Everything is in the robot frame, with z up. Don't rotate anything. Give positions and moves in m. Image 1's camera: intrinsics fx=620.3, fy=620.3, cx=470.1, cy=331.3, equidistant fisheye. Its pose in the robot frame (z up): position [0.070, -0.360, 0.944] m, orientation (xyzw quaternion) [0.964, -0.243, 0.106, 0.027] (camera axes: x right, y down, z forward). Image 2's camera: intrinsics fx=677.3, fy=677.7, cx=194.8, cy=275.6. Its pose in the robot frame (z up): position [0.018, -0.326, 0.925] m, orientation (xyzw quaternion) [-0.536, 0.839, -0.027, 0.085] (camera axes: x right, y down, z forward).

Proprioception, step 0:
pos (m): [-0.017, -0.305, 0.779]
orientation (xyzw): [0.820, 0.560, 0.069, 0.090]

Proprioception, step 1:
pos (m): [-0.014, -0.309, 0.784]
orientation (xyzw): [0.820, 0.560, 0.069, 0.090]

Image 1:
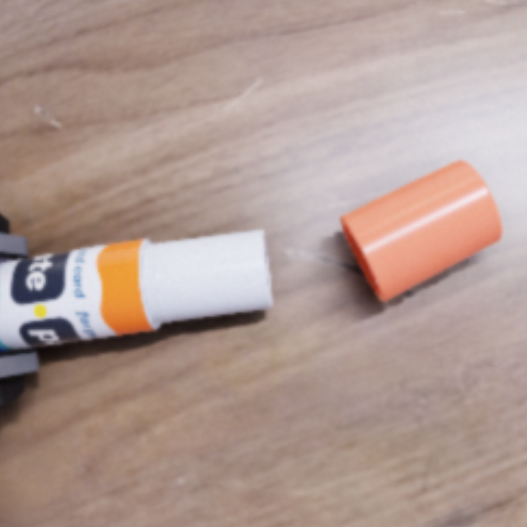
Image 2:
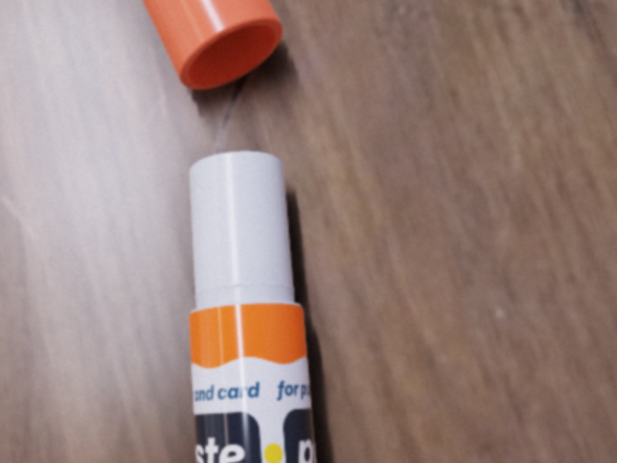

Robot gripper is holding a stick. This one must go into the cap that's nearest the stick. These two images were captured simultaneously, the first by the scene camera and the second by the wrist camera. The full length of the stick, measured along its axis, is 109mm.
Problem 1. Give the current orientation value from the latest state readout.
[0.820, 0.560, 0.069, 0.090]

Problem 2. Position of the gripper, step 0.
[-0.017, -0.305, 0.779]

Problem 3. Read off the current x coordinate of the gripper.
-0.014 m
